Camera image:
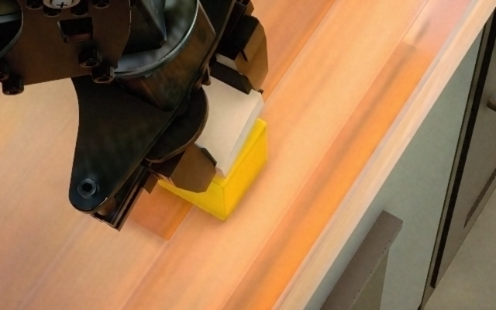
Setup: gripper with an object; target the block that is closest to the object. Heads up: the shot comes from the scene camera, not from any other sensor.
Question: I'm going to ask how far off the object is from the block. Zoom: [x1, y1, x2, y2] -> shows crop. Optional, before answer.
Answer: [110, 40, 290, 220]
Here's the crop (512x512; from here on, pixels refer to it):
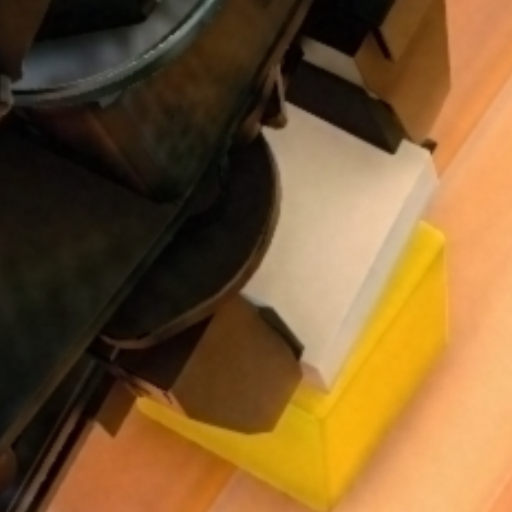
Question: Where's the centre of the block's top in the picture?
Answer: (282, 269)
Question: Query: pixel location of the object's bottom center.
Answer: (277, 238)
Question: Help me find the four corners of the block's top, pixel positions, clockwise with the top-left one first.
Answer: (245, 122), (451, 231), (320, 421), (112, 306)
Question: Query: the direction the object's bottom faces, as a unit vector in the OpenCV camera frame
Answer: [0.08, 0.23, 0.97]
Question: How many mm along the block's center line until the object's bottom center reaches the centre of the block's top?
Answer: 8.6 mm
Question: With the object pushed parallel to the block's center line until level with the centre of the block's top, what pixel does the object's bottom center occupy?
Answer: (281, 271)
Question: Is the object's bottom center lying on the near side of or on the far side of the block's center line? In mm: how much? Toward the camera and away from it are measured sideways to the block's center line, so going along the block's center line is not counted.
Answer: near side, 0.3 mm
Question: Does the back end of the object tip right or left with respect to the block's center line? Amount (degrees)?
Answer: left, 5°
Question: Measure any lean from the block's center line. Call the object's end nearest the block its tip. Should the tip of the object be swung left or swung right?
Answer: It should be swung left.
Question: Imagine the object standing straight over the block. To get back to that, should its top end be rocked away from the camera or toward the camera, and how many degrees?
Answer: Away from the camera, 13 degrees.
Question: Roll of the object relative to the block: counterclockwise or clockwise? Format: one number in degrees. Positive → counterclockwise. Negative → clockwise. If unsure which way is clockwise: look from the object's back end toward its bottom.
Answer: +4
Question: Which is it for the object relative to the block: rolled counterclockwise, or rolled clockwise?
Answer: counterclockwise
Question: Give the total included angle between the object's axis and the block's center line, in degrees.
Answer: 14°
